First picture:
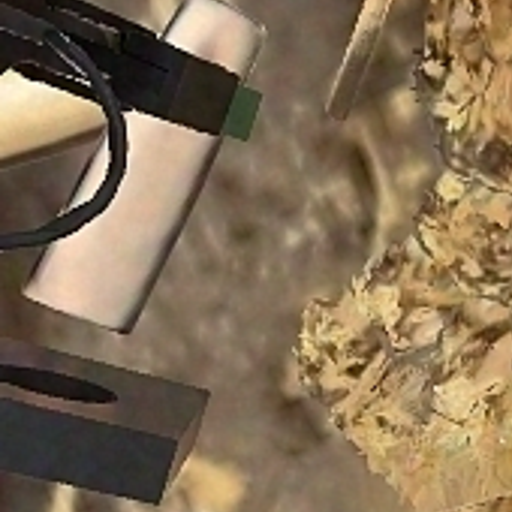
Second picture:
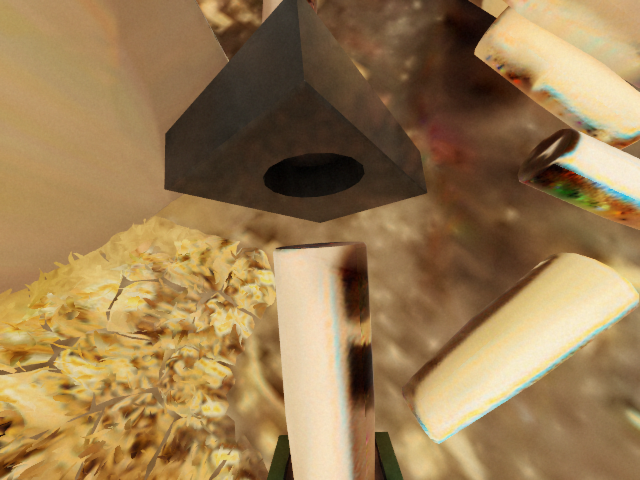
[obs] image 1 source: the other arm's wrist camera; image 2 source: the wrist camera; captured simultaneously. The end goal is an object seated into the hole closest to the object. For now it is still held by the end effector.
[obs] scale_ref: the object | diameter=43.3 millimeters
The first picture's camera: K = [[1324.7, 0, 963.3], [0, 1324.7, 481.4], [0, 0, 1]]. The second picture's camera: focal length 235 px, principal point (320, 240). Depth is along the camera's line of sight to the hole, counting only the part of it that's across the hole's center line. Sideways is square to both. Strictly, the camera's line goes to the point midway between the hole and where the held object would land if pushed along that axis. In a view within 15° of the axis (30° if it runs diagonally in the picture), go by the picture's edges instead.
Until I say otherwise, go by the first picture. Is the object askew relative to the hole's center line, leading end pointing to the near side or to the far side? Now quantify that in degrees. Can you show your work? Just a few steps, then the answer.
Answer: If it were straight, the object would be seen about 80° from end-on
It's seen about 87° from end-on
Its rear end leans 87 - 80 = 7° to the far side, so its leading end points to the near side
So: near side, 7°
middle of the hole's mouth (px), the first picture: (54, 384)
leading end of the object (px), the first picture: (75, 314)
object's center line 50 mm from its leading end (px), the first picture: (127, 212)
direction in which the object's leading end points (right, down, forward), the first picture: [-0.40, 0.91, -0.09]
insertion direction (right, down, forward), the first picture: [-0.34, 0.94, 0.10]
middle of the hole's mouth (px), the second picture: (314, 179)
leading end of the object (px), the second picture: (319, 244)
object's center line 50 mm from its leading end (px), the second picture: (327, 348)
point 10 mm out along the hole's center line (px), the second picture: (316, 199)
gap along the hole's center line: 32.5 mm
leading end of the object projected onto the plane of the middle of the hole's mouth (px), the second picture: (313, 180)
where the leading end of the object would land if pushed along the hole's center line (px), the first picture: (55, 384)
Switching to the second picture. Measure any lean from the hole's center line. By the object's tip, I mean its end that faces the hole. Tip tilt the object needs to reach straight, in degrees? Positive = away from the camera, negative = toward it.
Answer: +11°
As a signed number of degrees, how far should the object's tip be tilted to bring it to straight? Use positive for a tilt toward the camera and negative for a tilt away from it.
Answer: -11°
